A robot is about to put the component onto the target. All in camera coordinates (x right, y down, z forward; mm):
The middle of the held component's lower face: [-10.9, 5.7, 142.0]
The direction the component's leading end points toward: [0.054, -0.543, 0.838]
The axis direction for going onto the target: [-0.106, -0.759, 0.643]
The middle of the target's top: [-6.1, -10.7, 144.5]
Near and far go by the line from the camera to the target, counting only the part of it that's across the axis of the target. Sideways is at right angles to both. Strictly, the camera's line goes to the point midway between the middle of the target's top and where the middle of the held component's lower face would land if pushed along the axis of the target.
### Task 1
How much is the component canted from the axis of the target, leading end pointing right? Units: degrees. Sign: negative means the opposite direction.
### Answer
9
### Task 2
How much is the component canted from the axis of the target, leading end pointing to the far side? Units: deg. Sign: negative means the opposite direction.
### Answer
17
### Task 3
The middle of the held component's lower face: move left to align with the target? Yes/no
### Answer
no
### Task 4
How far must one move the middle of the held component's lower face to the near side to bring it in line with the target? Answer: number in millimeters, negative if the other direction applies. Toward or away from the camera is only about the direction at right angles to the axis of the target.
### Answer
8.6
